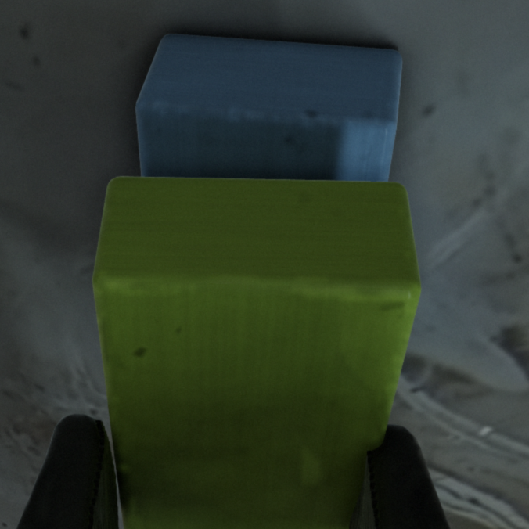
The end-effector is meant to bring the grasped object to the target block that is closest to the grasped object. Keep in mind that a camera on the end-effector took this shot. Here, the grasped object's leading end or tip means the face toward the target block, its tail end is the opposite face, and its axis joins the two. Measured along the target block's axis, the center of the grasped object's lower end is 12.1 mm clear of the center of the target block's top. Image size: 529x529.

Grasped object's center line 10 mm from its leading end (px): (245,429)
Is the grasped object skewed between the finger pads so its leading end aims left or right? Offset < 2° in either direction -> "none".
none
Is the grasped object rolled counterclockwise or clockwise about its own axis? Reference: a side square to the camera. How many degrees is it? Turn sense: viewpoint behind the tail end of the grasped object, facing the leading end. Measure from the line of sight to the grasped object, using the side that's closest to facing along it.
1° clockwise
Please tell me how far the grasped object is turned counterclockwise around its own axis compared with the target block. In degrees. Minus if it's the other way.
-1
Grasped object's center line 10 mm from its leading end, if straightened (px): (232,427)
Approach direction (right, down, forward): [0.21, -0.74, 0.64]
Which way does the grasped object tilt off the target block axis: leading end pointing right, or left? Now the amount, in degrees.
8° left
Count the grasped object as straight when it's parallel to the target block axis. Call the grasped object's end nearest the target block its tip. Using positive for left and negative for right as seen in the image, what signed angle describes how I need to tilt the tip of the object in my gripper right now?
-8°
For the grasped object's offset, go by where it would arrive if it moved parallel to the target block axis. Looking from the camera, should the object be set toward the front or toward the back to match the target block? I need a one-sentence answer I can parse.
It should be set toward the back.
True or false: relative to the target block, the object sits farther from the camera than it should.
False
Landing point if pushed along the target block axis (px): (260,290)
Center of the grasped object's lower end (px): (246,361)
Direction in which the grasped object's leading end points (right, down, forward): [0.06, -0.76, 0.64]
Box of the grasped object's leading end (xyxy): [106, 170, 408, 493]
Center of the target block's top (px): (255,304)
